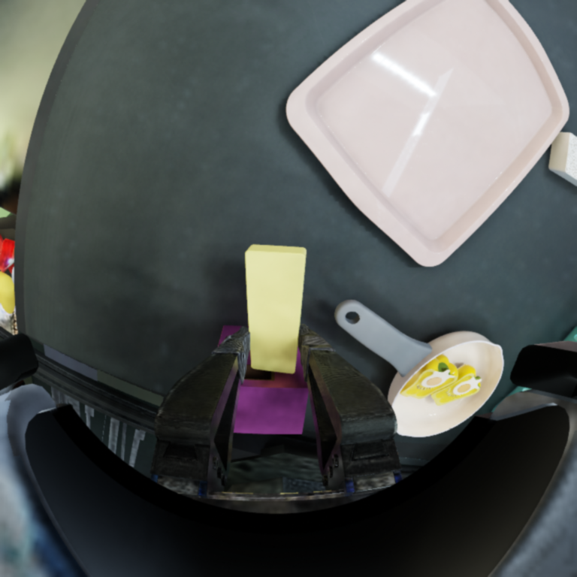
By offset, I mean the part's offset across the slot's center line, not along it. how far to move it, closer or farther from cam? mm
closer, 3.9 mm

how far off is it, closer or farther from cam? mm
farther, 3.9 mm

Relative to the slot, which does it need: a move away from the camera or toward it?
toward

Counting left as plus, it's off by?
-15.4 mm

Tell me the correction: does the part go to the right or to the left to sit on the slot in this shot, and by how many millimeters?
To the left, 15.4 millimeters

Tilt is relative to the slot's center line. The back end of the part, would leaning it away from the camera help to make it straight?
Yes

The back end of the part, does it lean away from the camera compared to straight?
No

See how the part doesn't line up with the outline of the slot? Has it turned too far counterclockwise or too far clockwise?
clockwise

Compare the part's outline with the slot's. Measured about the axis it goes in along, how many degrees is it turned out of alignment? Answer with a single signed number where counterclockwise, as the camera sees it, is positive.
-9.4 degrees

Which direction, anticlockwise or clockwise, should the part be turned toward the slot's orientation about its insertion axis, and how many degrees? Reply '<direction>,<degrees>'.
anticlockwise,9.4

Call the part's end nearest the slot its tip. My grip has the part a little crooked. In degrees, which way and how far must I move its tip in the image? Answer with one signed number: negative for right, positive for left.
1.9°

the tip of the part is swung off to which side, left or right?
right

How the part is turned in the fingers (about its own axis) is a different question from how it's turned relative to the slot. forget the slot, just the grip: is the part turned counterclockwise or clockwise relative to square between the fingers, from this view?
clockwise
